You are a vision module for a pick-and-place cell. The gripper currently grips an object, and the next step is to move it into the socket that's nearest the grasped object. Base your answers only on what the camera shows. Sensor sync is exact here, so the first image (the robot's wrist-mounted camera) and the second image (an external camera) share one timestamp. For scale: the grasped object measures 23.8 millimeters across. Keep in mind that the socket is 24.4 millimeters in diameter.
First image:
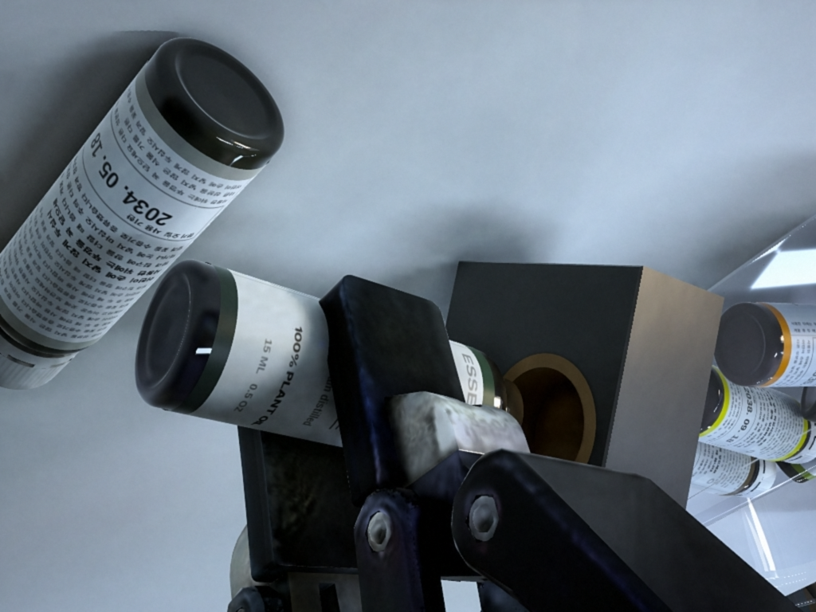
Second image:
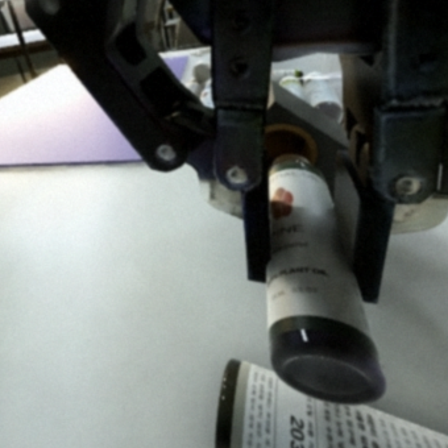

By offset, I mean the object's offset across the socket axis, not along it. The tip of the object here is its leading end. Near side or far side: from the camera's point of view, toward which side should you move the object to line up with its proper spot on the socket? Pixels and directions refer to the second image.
Near side

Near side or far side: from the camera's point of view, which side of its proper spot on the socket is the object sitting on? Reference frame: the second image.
Far side
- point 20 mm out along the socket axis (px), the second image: (285, 181)
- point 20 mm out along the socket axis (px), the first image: (462, 413)
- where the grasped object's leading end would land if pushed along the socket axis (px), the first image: (521, 422)

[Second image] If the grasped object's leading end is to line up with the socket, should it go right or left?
left

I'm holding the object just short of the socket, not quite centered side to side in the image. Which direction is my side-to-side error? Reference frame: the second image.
Rightward.
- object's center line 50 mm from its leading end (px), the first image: (276, 359)

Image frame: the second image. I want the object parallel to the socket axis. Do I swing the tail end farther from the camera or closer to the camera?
closer

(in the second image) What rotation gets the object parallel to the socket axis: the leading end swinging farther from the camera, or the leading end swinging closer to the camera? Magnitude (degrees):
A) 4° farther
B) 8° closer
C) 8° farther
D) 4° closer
A
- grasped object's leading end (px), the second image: (290, 168)
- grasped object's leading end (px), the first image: (494, 417)
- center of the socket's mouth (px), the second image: (281, 152)
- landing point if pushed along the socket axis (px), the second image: (289, 158)
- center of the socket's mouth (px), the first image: (536, 427)
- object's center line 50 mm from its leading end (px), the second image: (310, 287)
